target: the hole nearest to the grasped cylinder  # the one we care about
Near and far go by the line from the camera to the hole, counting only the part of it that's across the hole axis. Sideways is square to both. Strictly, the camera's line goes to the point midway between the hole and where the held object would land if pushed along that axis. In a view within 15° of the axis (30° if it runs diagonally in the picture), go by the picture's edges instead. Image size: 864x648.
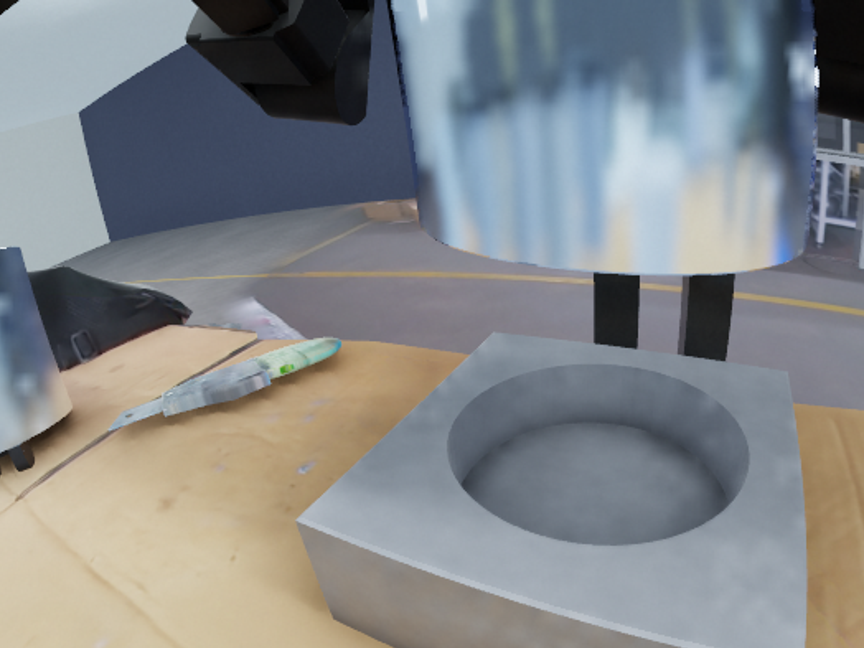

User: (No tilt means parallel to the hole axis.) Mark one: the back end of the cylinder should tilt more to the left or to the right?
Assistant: left

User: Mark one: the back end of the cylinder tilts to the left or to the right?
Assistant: right

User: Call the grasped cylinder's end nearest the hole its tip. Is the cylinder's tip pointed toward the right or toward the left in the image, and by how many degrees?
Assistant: Toward the left, 2°

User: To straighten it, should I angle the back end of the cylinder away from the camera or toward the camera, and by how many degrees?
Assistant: Away from the camera, 3 degrees

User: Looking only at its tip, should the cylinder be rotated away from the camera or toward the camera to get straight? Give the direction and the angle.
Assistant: Toward the camera, 3°

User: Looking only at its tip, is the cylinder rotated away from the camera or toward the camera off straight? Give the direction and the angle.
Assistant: Away from the camera, 3°

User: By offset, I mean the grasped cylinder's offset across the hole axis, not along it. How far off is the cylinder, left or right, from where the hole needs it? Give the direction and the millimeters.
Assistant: 2.7 mm right

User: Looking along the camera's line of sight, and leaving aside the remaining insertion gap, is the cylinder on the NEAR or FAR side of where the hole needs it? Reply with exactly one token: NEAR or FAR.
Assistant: NEAR

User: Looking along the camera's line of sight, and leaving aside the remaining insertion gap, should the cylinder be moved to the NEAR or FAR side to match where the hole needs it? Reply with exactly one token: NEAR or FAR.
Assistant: FAR

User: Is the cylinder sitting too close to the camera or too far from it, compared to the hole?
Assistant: Too close
